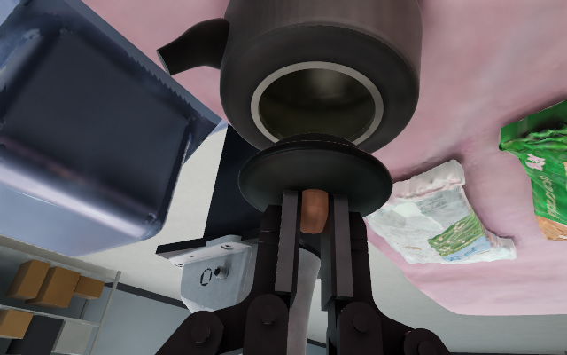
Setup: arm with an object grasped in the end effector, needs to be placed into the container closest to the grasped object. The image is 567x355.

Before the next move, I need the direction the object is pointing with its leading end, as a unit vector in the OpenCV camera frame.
[0.08, -0.85, 0.53]

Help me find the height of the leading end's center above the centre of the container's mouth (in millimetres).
25 mm

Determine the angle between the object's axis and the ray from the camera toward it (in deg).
56 deg

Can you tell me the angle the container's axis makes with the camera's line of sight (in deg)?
48 deg

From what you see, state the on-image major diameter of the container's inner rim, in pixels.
117 px

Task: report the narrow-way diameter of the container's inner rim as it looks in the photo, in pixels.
81 px

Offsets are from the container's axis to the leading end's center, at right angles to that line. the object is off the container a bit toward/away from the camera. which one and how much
away, 3 mm

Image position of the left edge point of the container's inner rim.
(257, 113)

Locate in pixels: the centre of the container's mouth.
(315, 115)

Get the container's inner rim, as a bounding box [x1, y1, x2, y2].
[258, 68, 375, 150]

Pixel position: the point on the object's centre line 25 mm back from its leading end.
(312, 220)

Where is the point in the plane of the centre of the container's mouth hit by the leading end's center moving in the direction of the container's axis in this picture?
(316, 119)

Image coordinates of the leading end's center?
(314, 164)

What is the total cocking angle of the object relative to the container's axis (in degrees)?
0 deg
